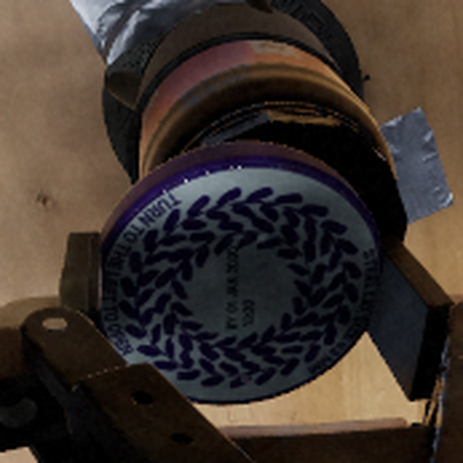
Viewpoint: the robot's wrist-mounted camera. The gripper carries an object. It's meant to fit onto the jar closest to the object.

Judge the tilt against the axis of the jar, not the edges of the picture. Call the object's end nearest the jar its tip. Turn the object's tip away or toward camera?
away
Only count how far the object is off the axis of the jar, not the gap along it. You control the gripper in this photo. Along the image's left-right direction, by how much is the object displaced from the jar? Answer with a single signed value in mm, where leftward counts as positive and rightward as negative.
+13.2 mm
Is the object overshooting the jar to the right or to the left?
left
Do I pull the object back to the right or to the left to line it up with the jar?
right
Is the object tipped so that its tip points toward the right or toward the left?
Its tip points toward the left.
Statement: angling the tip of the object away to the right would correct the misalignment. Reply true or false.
true
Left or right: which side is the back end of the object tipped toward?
Right
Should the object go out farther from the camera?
No
